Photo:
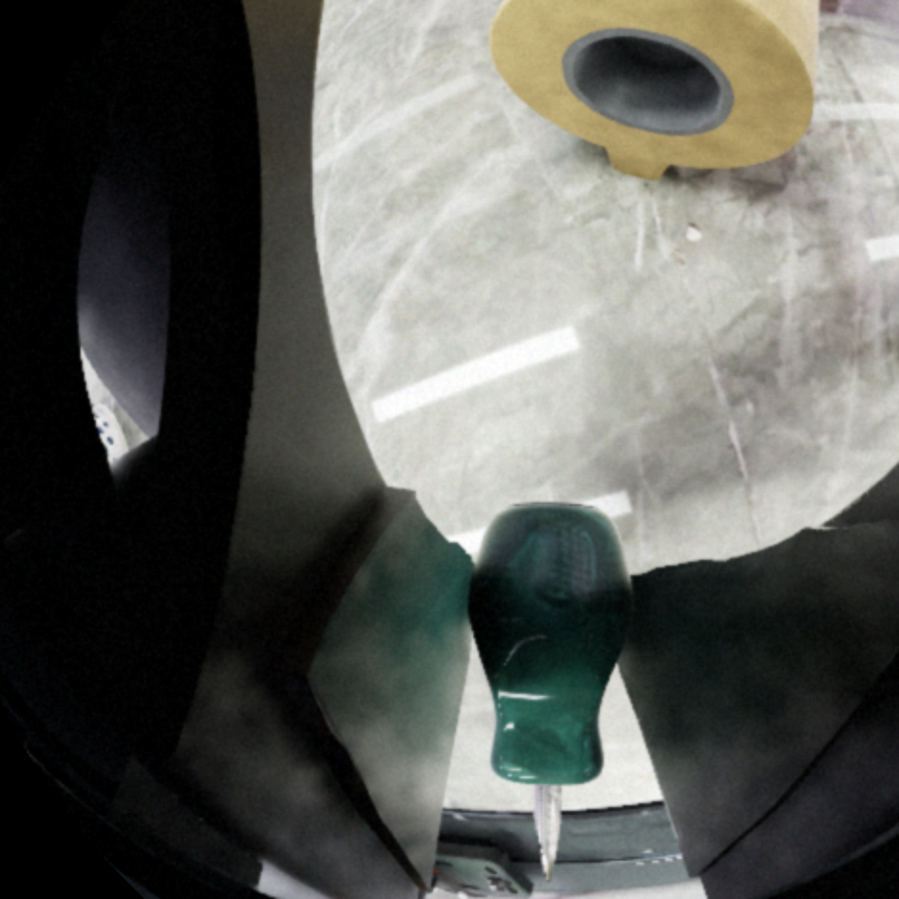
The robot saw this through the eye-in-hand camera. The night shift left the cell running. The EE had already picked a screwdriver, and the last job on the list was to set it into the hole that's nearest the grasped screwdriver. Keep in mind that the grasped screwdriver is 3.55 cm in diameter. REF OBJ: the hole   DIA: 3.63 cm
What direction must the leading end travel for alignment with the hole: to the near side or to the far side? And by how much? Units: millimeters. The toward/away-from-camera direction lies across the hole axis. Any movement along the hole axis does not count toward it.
0.3 mm to the far side

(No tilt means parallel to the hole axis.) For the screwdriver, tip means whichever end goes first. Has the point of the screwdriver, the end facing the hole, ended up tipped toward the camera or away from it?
Away from it

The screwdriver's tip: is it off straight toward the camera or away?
Away, by 28.6°.

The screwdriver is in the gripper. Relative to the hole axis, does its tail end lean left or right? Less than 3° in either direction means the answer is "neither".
Right

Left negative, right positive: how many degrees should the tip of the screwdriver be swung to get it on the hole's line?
14.5°
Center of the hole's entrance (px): (646, 87)
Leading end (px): (552, 505)
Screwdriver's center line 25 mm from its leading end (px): (550, 618)
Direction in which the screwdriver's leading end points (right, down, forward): [0.02, -0.96, 0.29]
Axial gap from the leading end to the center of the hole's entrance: 101.9 mm
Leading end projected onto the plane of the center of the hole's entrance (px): (674, 95)
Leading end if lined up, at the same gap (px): (523, 496)
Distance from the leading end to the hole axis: 6.8 mm
